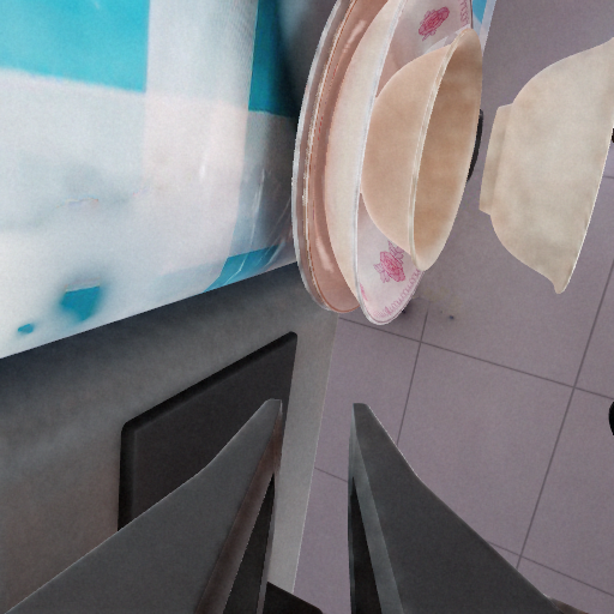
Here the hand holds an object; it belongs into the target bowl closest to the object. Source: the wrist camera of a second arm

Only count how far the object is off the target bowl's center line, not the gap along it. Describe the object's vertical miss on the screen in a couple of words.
Too far up
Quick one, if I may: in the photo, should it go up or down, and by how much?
Down, 1.1 mm
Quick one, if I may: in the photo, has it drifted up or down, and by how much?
Up, 1.1 mm
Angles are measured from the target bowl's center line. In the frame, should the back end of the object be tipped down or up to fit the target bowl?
down
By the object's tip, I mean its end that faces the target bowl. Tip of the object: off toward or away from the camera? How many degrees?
Toward, 4.6°
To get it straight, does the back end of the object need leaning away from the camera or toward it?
Toward the camera
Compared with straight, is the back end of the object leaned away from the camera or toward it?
Away from the camera
